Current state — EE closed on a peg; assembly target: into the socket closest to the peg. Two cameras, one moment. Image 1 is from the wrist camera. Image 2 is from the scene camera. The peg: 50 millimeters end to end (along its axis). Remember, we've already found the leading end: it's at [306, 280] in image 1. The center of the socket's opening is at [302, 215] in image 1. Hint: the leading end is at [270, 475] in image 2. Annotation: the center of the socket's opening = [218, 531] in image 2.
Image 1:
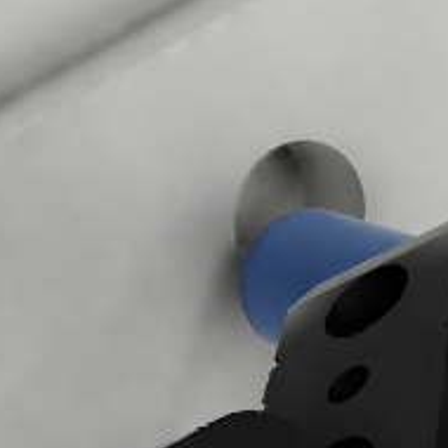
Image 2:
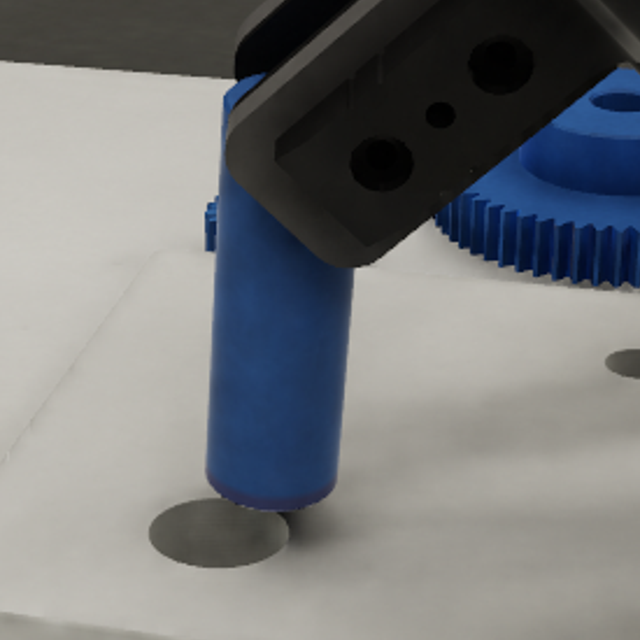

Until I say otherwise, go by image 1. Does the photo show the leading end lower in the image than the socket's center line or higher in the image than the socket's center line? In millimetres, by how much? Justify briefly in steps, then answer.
Leading end at [306, 280], socket at [302, 215]
Gap along the axis ≈ 6.5 mm
Pushed straight in, it lands at [276, 268]
Its miss has a component of 58.8 px down in the image
Scale that way ≈ 8.85 px/mm
Offset = 58.8 / 8.85 = 6.6 mm
Answer: 6.6 mm lower
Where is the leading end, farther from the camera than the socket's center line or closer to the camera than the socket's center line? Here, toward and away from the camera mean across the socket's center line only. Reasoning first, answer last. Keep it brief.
Image 1: leading end at [306, 280], socket at [302, 215]
Image 2: leading end at [270, 475], socket at [218, 531]
Let g be the gap along the axis, d the offset away from image 1's camera, and s the offset downward in image 1
s ≈ 6.6 mm
In image 1 it looks 2.5 mm out along the axis: 0.53 g + 0.85 d - 0.04 s = 2.5
In image 2 it looks 6.7 mm out along the axis: 0.86 g + 0.46 d + 0.21 s = 6.7
Solving: g = 6.7 mm, d = -0.9 mm
Answer: closer
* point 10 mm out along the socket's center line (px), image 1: [350, 230]
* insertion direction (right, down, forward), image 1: [-0.63, -0.24, 0.74]
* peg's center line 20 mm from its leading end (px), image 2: [280, 334]
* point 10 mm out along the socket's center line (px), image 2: [217, 459]
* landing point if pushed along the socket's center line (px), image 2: [270, 522]
